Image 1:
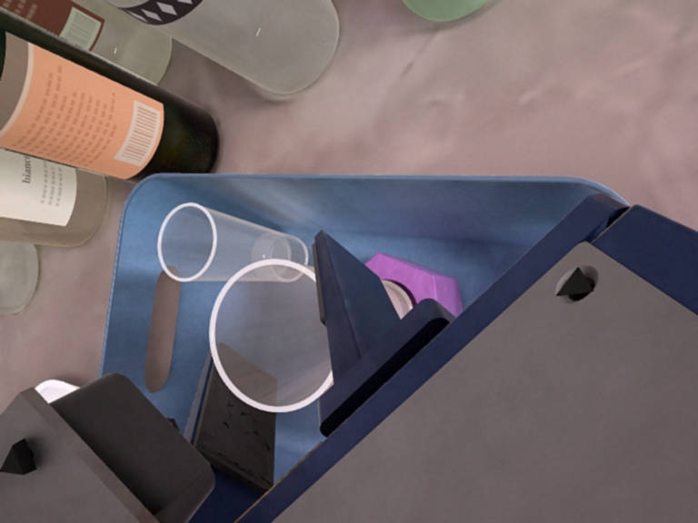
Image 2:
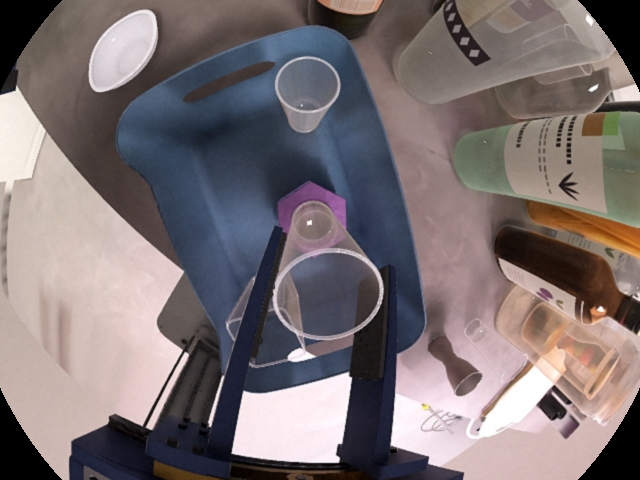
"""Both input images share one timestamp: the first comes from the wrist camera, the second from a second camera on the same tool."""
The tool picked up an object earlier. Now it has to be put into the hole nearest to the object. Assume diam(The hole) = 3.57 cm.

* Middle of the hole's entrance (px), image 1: [384, 314]
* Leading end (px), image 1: [380, 314]
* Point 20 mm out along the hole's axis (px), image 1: [367, 315]
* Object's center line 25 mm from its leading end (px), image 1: [363, 317]
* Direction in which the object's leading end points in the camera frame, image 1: [0.37, 0.04, 0.93]
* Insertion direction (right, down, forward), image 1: [0.47, 0.09, 0.88]
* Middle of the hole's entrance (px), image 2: [312, 220]
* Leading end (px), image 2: [313, 221]
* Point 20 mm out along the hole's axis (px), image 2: [314, 225]
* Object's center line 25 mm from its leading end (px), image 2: [315, 232]
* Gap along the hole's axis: 4.8 mm
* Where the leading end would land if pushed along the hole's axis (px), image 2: [312, 220]
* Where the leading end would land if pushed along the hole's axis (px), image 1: [384, 314]

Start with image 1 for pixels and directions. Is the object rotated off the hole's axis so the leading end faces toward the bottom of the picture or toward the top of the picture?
Up

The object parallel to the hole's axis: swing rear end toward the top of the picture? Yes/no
Yes

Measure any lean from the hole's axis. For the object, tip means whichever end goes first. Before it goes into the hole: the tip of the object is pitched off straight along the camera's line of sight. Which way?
Away from the lens

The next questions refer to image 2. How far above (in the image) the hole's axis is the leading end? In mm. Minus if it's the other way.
0.2
